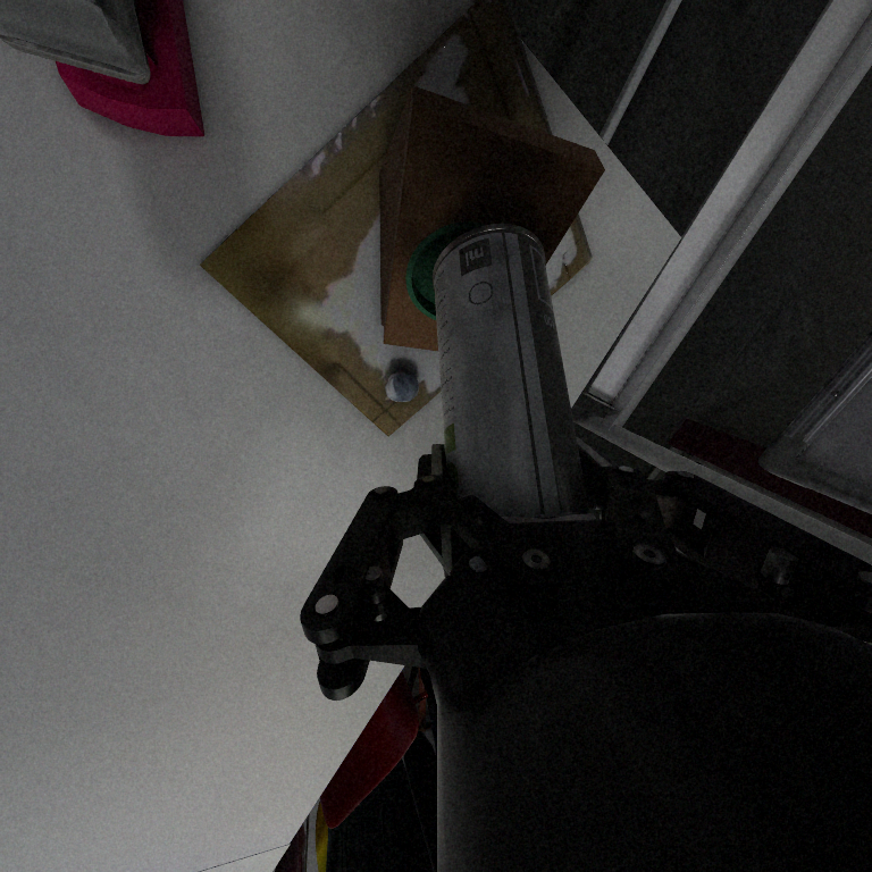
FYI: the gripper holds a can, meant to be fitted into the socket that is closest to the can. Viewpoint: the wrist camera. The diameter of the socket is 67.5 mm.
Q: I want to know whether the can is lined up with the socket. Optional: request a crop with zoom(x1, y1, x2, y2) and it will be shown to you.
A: zoom(230, 80, 760, 610)
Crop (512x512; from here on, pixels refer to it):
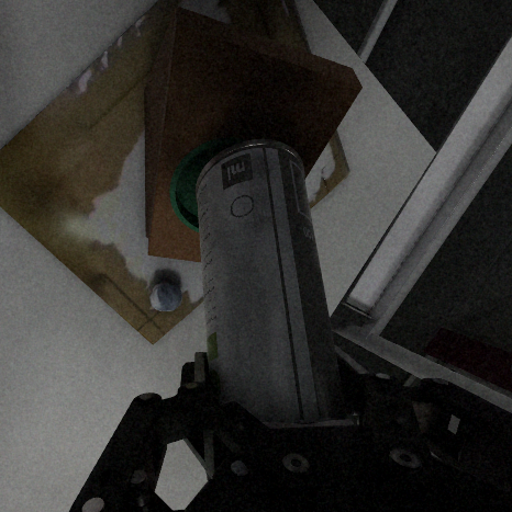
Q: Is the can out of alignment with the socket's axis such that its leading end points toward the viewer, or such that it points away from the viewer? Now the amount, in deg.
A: Toward, 10 degrees
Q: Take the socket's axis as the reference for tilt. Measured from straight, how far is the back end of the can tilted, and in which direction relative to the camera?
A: 10°, away from the camera
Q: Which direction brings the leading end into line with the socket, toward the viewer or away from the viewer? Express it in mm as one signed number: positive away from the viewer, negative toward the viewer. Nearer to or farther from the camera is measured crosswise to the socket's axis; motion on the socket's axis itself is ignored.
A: 13.1
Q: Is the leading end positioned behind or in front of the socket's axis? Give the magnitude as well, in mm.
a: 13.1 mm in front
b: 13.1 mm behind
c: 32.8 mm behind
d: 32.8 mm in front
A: a
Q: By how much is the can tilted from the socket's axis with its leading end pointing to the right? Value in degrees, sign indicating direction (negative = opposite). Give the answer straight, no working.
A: 2
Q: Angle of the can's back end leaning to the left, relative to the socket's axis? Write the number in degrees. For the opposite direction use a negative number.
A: 2
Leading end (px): (248, 189)
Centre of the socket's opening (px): (223, 195)
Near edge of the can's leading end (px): (244, 141)
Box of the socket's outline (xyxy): [175, 144, 272, 232]
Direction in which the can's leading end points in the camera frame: [-0.06, -0.97, 0.24]
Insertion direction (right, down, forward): [-0.04, -0.91, 0.41]
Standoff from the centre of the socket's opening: 16.7 mm
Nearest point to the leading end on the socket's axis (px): (225, 212)
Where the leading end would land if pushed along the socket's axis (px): (245, 171)
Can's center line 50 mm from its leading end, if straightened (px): (258, 251)
